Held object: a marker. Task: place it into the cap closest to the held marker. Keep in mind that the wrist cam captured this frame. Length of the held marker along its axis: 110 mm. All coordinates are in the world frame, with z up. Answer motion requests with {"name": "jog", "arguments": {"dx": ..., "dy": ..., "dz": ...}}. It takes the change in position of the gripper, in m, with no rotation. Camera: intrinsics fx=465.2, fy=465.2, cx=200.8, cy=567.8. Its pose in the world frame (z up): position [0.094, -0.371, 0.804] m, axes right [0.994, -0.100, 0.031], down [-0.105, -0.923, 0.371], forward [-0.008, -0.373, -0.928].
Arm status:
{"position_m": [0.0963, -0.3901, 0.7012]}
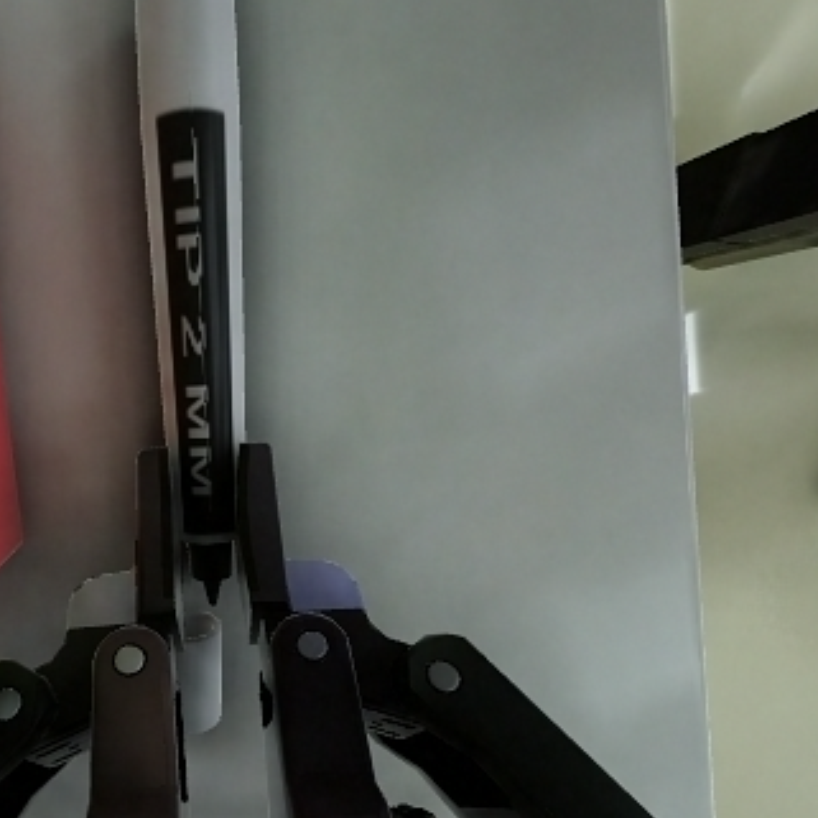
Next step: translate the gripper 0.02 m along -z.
{"name": "jog", "arguments": {"dx": 0.0000, "dy": 0.0000, "dz": -0.0200}}
